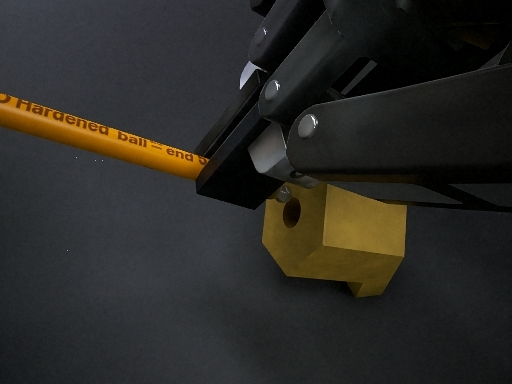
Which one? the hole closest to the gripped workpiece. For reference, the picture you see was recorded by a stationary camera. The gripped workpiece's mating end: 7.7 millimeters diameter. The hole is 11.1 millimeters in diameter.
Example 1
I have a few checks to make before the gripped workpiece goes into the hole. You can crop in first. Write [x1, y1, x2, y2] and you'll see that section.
[210, 120, 320, 230]
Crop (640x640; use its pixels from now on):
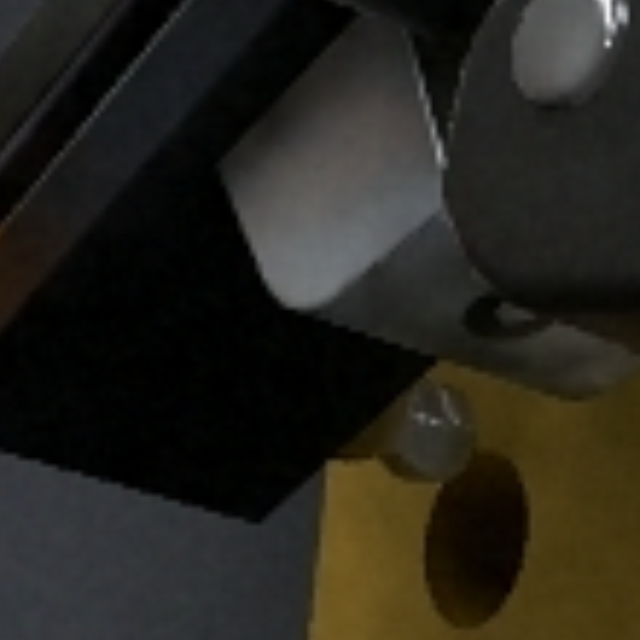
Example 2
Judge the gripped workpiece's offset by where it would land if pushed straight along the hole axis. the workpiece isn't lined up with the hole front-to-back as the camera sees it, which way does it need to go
forward, toward the camera
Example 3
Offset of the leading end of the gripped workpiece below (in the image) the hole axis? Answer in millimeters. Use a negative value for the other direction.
-6
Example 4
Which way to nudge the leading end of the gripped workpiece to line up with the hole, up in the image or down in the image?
down
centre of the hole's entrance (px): [474, 538]
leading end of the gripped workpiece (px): [454, 440]
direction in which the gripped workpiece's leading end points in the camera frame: [0.82, 0.24, 0.52]
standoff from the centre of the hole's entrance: 2 mm
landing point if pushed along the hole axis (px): [482, 446]
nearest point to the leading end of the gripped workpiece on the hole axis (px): [446, 533]
